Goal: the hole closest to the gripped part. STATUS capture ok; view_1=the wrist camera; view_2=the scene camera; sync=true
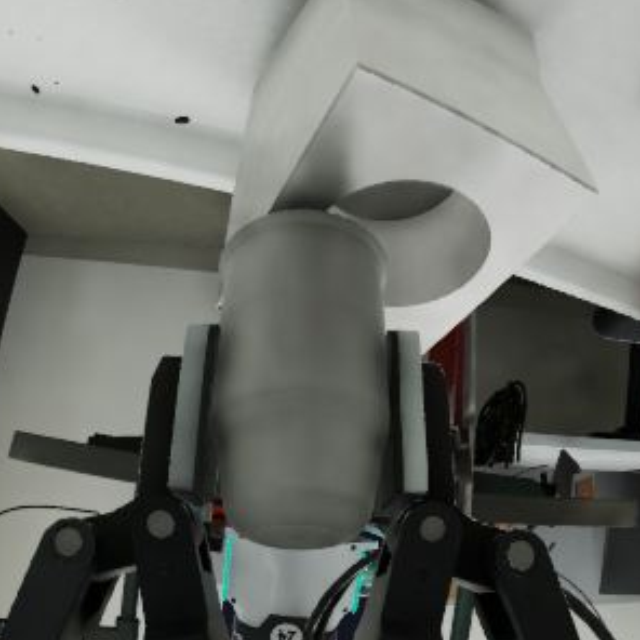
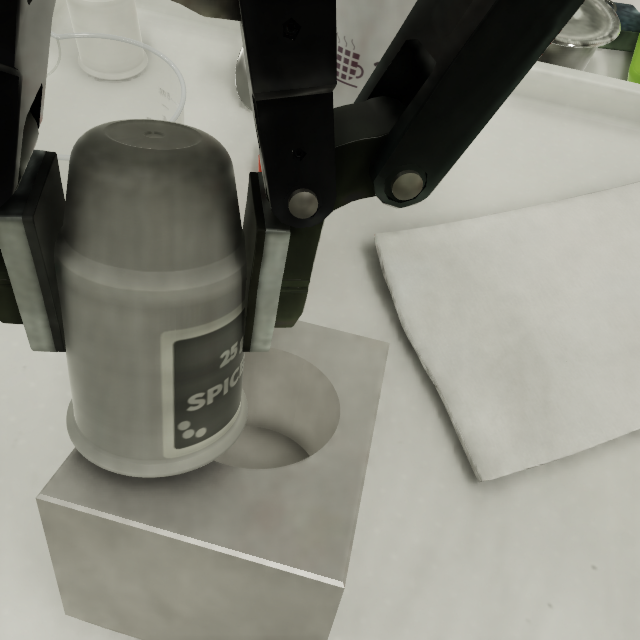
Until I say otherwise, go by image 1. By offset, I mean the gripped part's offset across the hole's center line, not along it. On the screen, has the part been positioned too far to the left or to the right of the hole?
It has been positioned too far to the left.
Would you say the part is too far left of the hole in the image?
Yes
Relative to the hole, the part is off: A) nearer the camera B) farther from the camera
B
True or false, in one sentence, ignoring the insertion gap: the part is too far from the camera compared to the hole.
True, it is too far from the camera.
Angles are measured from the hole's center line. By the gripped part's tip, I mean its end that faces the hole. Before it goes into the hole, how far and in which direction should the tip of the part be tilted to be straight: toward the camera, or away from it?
2° toward the camera
